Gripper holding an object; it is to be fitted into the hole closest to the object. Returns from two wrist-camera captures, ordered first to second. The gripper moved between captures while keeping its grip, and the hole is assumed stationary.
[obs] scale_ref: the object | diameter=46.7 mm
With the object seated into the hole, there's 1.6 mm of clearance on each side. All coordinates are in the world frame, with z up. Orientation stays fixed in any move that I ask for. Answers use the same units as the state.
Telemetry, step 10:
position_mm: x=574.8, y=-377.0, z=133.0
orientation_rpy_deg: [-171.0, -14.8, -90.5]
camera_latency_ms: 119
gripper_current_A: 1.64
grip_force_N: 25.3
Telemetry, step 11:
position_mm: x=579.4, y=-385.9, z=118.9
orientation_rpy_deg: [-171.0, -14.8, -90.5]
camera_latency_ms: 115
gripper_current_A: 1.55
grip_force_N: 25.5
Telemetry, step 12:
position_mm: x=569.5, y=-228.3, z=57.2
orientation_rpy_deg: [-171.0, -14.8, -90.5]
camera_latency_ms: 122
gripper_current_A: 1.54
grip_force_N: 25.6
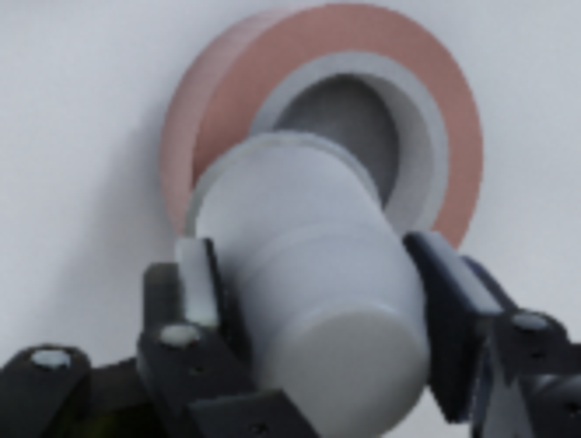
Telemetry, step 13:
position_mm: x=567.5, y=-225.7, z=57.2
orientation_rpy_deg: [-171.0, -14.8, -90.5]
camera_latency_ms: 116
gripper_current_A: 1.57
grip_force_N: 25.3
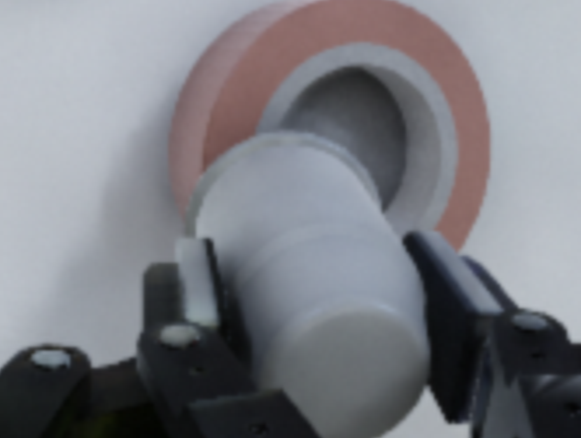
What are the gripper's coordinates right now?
x=567.5, y=-225.7, z=57.2
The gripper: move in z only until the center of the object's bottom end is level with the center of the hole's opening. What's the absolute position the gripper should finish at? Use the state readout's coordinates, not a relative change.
x=567.5, y=-225.7, z=48.4
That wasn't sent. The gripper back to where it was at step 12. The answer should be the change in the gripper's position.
x=2.0, y=-2.6, z=0.0
